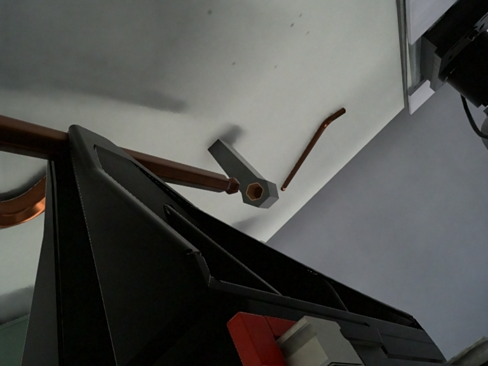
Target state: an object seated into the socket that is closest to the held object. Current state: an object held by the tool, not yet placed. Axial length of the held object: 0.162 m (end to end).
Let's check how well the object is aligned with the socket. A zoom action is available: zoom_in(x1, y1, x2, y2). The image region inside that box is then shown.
zoom_in(200, 130, 300, 230)
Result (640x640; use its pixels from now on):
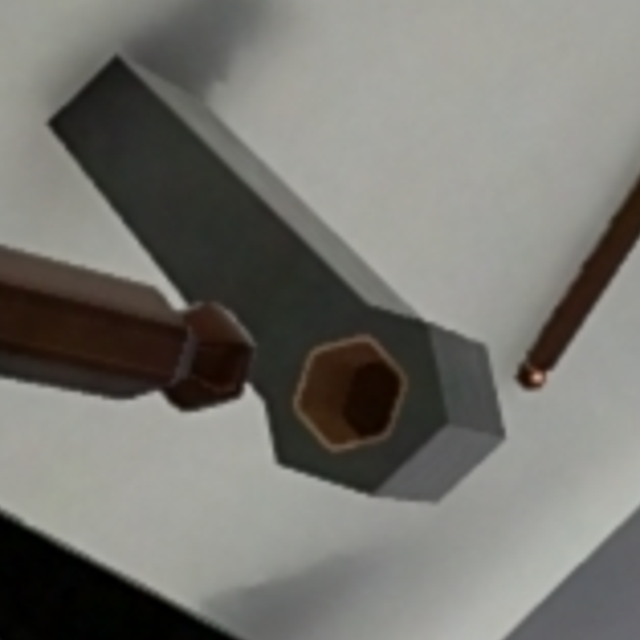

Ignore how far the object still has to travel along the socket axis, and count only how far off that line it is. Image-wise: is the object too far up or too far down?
Too far down

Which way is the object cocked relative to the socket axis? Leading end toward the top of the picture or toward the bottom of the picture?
down

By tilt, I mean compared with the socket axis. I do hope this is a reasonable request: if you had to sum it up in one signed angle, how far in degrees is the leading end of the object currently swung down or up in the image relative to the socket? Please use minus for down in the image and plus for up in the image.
-3°

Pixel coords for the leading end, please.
[225, 363]

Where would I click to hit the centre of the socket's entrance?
[350, 393]

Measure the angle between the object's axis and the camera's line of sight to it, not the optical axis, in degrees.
31

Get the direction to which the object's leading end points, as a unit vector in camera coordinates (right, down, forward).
[0.48, 0.13, 0.87]

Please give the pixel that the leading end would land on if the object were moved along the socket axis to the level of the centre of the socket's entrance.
[382, 403]

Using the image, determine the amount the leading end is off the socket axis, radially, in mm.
3.4
